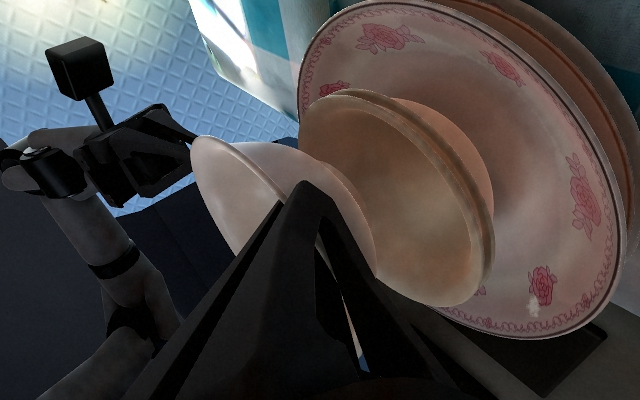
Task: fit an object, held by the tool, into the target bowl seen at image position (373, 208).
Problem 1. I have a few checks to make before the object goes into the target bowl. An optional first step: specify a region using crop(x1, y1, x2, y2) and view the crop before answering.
crop(210, 0, 590, 380)
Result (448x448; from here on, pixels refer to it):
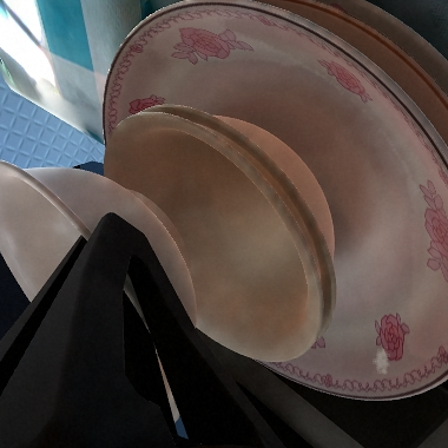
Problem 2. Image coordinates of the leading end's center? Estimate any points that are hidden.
x=147, y=239
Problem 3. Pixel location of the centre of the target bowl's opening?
x=192, y=245
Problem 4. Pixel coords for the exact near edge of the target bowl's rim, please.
x=266, y=198
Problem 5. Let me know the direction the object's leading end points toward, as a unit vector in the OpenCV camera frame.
[0.73, -0.52, 0.44]
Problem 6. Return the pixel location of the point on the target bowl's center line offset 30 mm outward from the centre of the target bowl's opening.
x=137, y=287
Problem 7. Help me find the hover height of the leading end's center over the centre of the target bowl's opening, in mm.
10.7 mm
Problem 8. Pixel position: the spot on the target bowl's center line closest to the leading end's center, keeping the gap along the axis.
x=173, y=259
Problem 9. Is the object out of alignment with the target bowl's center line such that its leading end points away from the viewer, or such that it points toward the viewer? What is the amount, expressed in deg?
Away, 3°
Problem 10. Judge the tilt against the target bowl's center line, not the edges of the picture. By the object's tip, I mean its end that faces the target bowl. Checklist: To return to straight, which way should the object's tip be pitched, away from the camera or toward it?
The tip should be pitched 3° toward the camera.
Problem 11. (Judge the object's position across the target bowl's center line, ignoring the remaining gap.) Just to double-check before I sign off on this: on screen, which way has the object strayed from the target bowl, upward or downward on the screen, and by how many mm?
Upward, 12.9 mm
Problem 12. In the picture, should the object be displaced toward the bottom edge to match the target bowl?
Yes
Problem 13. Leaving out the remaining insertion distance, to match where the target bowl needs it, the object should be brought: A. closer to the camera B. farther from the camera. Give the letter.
A
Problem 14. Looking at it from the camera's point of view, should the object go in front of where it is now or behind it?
front
